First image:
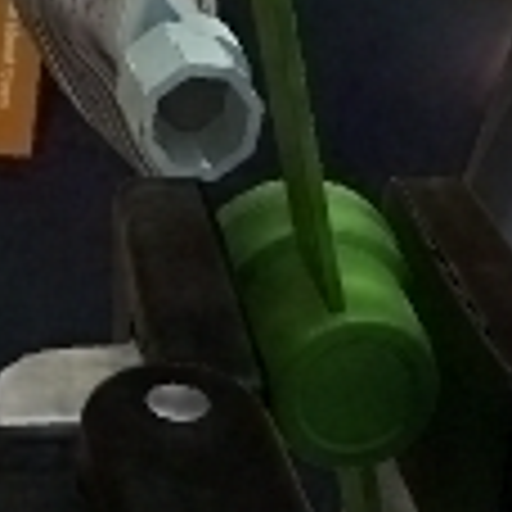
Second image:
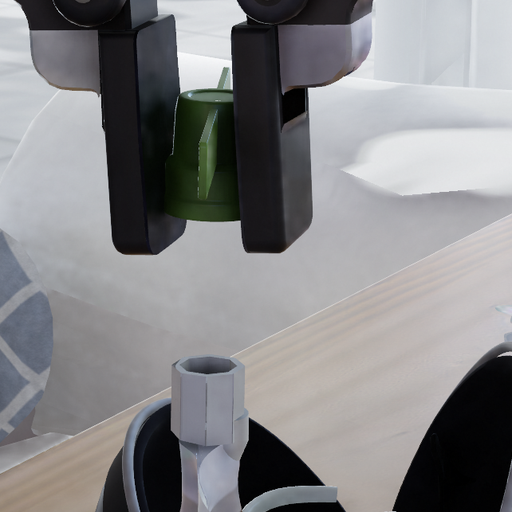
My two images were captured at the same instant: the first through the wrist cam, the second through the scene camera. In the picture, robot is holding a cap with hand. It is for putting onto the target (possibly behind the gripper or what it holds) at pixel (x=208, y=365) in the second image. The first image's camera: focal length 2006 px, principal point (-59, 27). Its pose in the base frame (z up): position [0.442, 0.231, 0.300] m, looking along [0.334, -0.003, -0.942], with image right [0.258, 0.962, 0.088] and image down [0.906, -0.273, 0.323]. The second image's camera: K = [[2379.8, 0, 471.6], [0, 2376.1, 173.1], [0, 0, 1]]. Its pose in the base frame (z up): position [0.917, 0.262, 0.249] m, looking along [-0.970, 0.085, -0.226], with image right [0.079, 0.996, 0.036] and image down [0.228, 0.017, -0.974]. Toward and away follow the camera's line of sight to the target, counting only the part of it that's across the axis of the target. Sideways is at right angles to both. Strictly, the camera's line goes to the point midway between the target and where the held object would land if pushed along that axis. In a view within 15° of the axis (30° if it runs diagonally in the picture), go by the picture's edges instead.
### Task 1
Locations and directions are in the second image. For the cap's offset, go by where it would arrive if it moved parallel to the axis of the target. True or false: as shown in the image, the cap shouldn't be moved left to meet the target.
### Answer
False
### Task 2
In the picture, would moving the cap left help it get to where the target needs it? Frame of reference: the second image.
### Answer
Yes
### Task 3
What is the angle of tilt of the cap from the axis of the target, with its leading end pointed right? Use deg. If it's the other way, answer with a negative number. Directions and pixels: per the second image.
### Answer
0
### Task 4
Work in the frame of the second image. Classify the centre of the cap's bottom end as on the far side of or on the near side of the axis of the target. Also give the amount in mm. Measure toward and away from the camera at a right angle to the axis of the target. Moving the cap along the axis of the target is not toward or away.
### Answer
3 mm to the near side
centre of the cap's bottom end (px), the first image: (289, 276)
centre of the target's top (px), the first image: (200, 122)
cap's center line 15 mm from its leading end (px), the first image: (340, 364)
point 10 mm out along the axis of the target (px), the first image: (223, 163)
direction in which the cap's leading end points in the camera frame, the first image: [-0.10, -0.33, 0.94]
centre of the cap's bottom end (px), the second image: (214, 210)
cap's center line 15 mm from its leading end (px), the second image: (216, 123)
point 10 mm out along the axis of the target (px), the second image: (208, 309)
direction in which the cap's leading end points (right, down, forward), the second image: [-0.05, 0.97, 0.24]
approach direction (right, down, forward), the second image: [-0.04, 0.97, 0.23]
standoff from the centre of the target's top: 28 mm
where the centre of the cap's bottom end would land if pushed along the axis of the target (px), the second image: (212, 370)
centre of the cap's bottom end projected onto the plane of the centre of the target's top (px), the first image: (215, 147)
